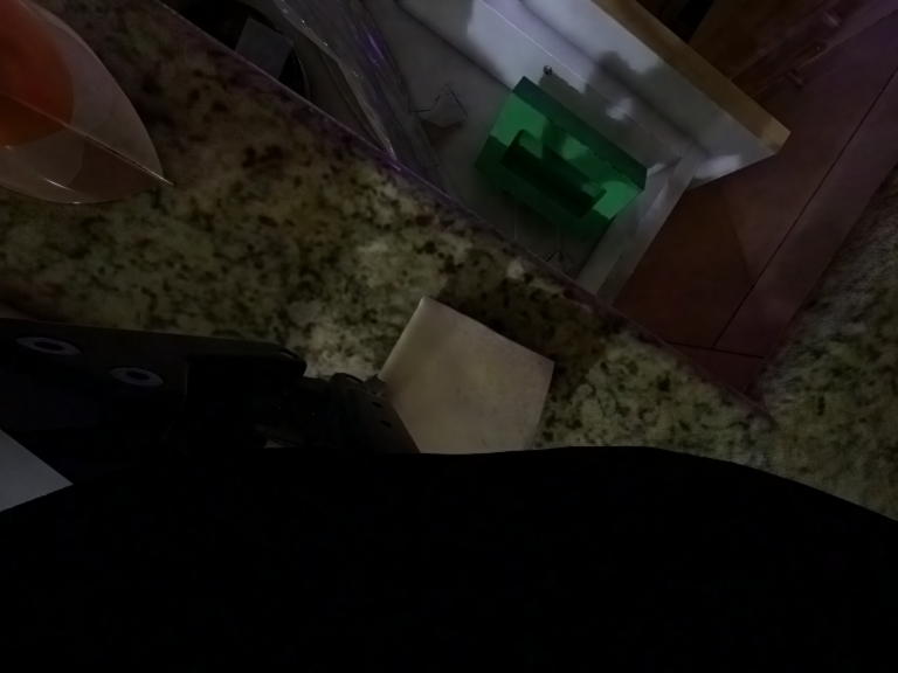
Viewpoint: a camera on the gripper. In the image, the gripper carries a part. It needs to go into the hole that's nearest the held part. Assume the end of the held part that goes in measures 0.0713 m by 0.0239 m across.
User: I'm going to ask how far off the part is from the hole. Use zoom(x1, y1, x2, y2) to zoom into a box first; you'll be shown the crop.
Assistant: zoom(320, 30, 880, 590)
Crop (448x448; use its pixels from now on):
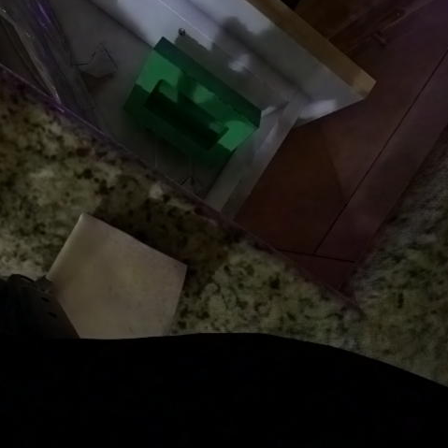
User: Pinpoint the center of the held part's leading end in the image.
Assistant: (129, 246)
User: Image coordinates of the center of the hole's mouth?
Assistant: (185, 116)
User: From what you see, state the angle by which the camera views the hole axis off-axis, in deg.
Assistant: 28.9°
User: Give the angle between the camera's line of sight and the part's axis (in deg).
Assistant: 55.8°
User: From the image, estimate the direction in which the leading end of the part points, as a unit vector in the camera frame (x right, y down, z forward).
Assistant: [0.38, -0.76, 0.53]
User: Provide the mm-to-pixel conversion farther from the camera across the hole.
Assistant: 1.1
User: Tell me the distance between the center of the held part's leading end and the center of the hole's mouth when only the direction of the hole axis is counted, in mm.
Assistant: 150.1 mm
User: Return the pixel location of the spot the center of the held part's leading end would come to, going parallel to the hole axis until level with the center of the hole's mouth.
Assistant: (184, 121)
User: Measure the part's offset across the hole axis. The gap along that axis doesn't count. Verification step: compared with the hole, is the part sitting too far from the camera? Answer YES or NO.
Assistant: YES
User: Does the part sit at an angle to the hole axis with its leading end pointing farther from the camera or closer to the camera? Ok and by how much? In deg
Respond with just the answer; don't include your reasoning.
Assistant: Farther, 1.1°
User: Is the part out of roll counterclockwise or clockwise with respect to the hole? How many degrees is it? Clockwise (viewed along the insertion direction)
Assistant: Counterclockwise, 8.1°
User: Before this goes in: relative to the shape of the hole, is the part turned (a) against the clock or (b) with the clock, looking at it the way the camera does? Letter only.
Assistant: a
